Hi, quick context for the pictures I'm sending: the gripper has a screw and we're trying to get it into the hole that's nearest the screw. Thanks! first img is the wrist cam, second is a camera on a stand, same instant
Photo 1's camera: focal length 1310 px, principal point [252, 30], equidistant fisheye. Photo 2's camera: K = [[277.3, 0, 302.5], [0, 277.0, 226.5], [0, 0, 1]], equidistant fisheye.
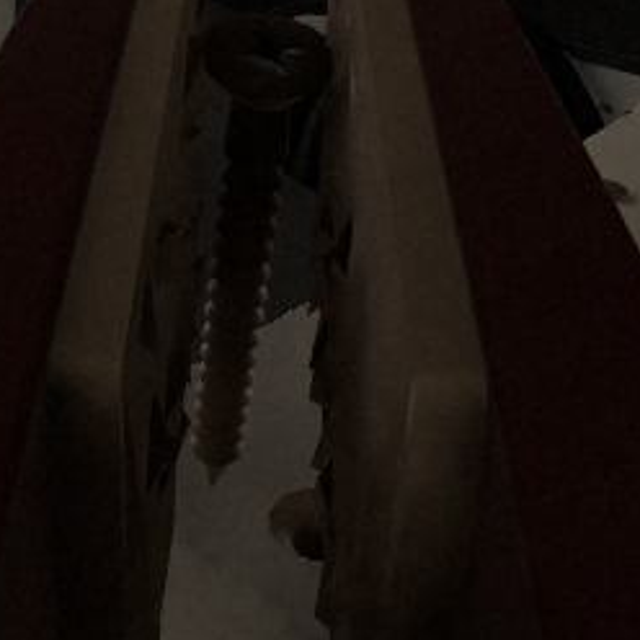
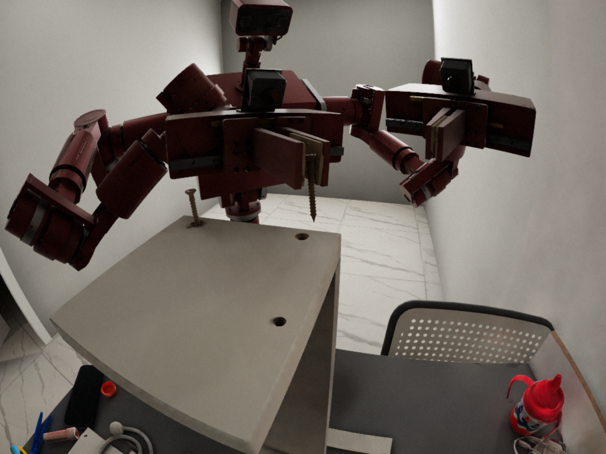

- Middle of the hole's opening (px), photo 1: [320, 524]
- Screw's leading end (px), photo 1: [211, 488]
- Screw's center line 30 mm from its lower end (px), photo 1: [255, 150]
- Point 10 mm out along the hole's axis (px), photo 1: [340, 427]
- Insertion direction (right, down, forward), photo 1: [-0.11, 0.90, 0.43]
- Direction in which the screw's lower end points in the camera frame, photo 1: [-0.10, 0.84, 0.53]
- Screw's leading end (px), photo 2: [314, 222]
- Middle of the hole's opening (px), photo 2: [301, 236]
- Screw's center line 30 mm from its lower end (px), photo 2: [309, 167]
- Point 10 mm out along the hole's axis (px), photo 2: [301, 219]
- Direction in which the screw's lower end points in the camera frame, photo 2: [0.08, 0.93, 0.35]
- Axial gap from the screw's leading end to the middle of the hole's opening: 5 mm
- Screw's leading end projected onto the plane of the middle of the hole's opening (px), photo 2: [314, 231]
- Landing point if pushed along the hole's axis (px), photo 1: [205, 536]
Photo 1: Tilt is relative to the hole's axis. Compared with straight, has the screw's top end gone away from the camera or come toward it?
Toward
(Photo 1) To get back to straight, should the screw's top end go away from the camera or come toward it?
Away
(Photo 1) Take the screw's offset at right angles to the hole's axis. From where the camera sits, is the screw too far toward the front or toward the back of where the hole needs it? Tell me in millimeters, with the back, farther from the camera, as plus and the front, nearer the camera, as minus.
-3 mm
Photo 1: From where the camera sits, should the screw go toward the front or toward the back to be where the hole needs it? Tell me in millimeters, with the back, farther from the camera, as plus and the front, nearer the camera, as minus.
+3 mm
